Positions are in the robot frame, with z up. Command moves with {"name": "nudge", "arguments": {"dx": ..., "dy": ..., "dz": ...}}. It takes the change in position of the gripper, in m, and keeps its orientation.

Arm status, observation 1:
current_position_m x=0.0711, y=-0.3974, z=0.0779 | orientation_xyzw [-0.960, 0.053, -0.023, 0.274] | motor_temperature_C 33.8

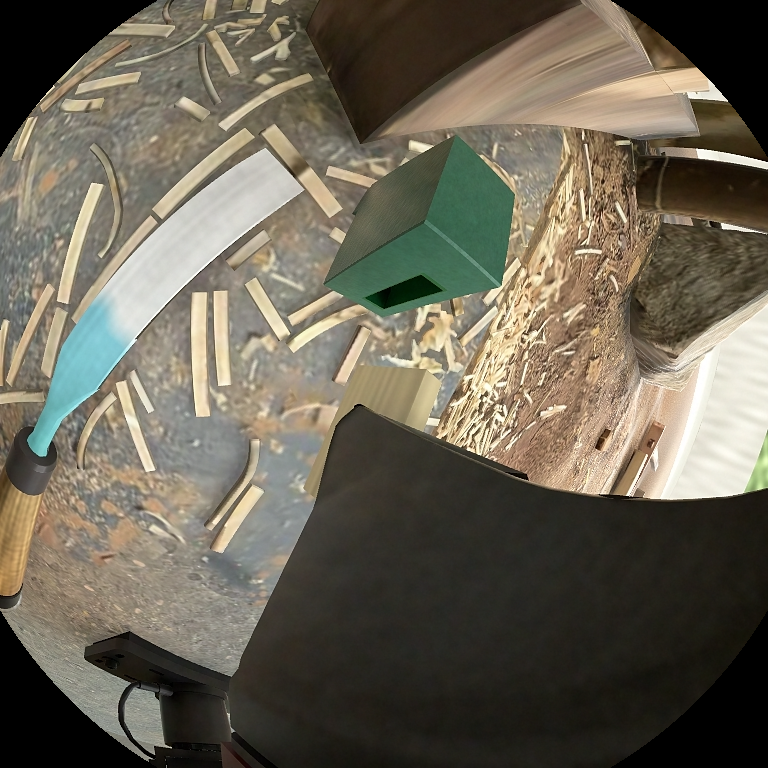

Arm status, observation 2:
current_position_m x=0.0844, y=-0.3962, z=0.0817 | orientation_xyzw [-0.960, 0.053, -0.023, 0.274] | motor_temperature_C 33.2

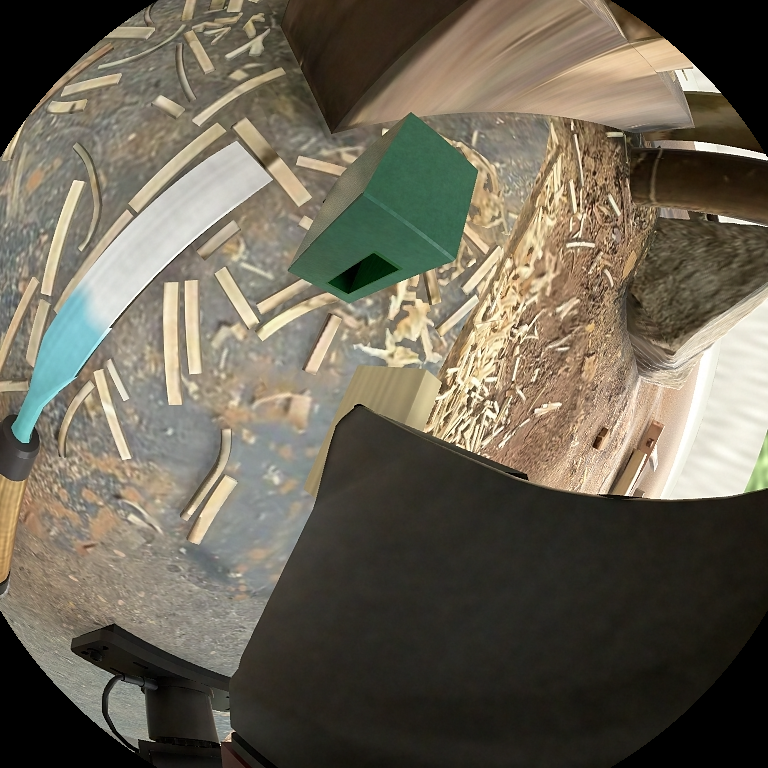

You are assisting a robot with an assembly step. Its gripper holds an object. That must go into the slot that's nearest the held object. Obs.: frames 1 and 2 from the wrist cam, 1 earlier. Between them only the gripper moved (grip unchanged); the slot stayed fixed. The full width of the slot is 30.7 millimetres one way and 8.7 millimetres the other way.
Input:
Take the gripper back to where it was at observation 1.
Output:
{"name": "nudge", "arguments": {"dx": -0.0133, "dy": -0.0012, "dz": -0.0038}}

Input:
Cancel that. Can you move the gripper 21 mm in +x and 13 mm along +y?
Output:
{"name": "nudge", "arguments": {"dx": 0.0210, "dy": 0.0130, "dz": 0.0000}}
